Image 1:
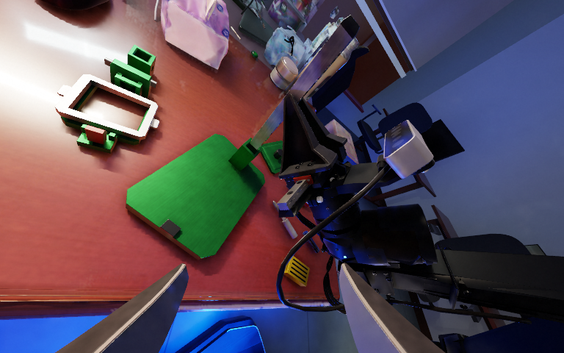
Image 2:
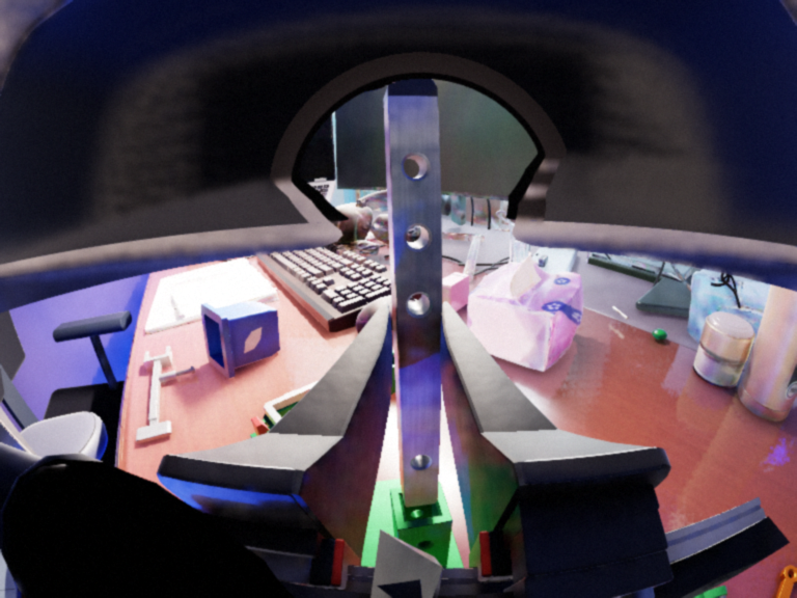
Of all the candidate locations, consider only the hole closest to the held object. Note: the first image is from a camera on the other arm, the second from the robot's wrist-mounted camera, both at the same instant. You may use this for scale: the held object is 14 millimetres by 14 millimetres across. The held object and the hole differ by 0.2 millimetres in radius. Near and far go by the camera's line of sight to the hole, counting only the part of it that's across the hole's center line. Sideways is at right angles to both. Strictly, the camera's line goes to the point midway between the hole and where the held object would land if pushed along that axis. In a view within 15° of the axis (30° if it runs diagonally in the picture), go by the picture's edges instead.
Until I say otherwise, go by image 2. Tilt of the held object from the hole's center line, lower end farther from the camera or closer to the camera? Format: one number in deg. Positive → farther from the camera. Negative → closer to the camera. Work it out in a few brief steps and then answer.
If it were straight, the held object would be seen about 37° from end-on
It's seen about 41° from end-on
Its tail end leans 41 - 37 = 4° farther from the camera, so its lower end points closer to the camera
So: -4
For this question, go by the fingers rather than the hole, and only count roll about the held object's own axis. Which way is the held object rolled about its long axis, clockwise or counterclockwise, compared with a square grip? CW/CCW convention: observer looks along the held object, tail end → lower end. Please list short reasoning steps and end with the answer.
Across its lower end, its midline runs from x=403, y=497 to x=433, y=493
Square in the fingers, that would run from x=403, y=495 to x=433, y=495
So it's rolled about 10° counterclockwise
So: counterclockwise
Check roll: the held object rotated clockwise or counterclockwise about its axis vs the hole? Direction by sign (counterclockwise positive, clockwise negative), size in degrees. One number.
-2
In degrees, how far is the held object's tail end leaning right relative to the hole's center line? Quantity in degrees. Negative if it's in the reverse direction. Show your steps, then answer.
Lower end at x=418, y=495
50 mm back along its center line: x=417, y=402
If it were straight, that would be at x=417, y=409
The difference has a component of 0.2 px right
At about 2.85 px/mm, that's 0.2 / 2.85 = 0.1 mm
Its tail end leans asin(0.1 / 50) = 0° that way
So: 0
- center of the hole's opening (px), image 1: x=252, y=147
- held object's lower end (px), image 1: x=255, y=144
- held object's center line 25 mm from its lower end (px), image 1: x=264, y=133
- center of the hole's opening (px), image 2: x=419, y=504
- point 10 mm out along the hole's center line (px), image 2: x=419, y=491
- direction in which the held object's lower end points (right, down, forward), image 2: [0.04, 0.95, 0.30]
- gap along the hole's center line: 7.0 mm
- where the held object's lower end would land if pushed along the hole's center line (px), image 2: x=418, y=504
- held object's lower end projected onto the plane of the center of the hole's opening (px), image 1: x=252, y=147
